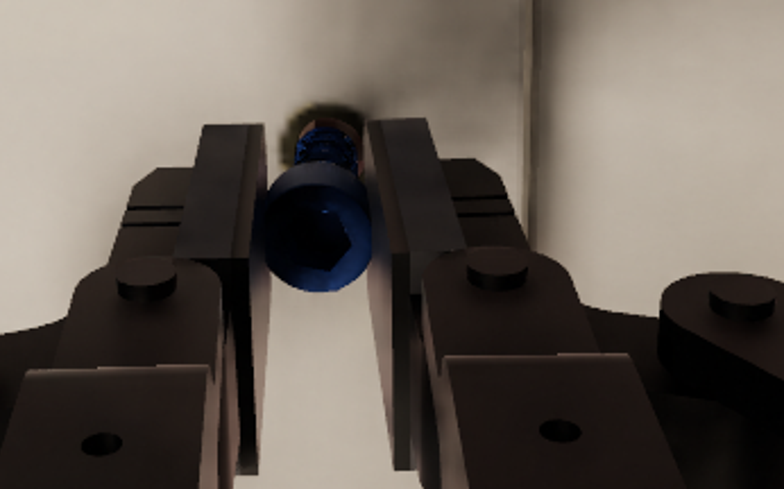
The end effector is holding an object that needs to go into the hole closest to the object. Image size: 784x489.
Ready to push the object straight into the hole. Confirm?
No. Tilt the object's back end 11° to the left, pivoting on its leading end. Then slide it straight in.
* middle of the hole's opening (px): (330, 153)
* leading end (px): (326, 155)
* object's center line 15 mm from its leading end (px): (321, 196)
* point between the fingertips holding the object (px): (318, 227)
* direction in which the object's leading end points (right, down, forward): [0.06, -0.27, 0.96]
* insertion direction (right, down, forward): [0.25, -0.27, 0.93]
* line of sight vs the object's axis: 19°
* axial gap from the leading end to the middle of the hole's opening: 1.0 mm
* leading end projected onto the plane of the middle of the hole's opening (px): (328, 152)
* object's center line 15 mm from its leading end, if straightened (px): (297, 195)
